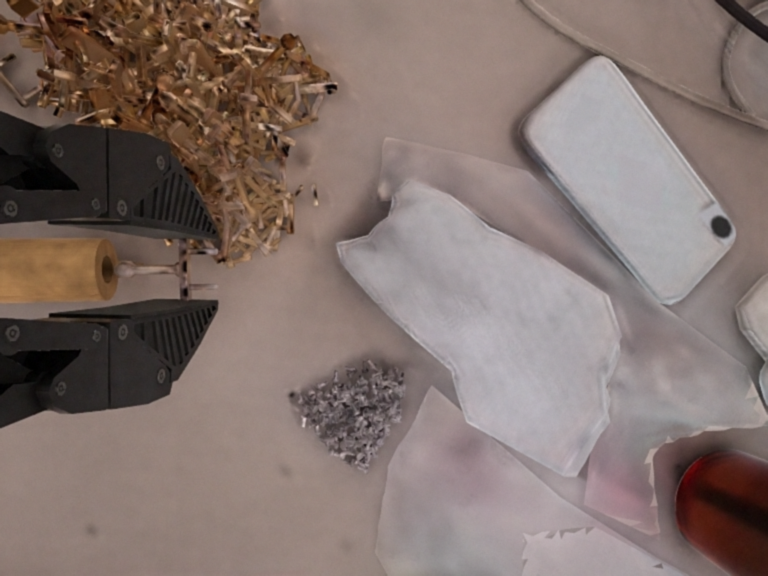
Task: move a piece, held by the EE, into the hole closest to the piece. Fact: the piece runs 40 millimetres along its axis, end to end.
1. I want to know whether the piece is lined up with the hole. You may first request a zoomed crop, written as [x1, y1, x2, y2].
[80, 230, 190, 340]
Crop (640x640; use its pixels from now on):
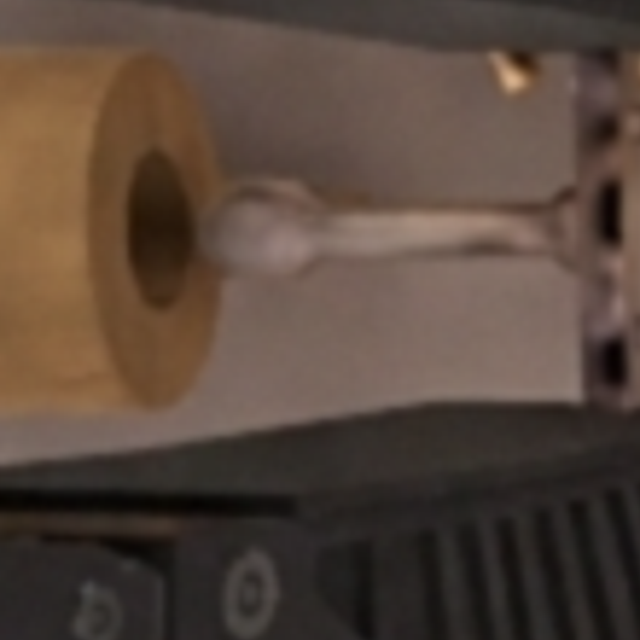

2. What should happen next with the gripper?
Move the piece 2 mm to the near side. Then slide it straight in.

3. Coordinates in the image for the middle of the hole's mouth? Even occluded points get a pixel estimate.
[159, 230]

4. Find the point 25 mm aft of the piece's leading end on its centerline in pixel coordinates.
[583, 229]

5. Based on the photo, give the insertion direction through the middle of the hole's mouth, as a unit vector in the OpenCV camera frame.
[-0.98, 0.02, -0.19]

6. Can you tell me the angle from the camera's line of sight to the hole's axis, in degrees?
70°

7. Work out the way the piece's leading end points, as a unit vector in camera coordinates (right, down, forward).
[-0.99, 0.02, -0.17]

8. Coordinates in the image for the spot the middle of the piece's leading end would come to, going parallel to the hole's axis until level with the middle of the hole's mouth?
[169, 232]
